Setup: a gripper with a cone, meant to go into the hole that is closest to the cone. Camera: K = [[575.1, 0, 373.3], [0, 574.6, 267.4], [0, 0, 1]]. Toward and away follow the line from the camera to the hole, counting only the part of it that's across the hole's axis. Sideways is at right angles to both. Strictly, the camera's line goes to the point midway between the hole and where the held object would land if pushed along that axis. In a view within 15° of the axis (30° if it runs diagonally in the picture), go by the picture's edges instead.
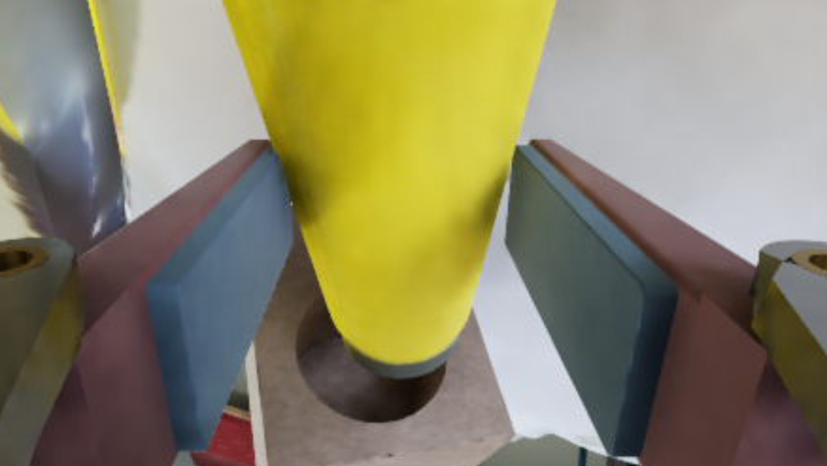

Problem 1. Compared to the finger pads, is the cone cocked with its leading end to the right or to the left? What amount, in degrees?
Right, 2°
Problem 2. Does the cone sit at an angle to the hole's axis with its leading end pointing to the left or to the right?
Right
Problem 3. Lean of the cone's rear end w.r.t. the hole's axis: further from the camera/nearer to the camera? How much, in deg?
Further, 1°
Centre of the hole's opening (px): [372, 347]
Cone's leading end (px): [400, 326]
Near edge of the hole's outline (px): [340, 414]
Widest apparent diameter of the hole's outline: 154 px
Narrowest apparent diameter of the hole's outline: 137 px
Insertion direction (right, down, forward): [-0.19, 0.54, 0.82]
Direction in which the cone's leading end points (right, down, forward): [0.05, 0.65, 0.75]
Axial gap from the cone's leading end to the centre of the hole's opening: 15 mm
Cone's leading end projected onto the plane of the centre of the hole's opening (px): [389, 349]
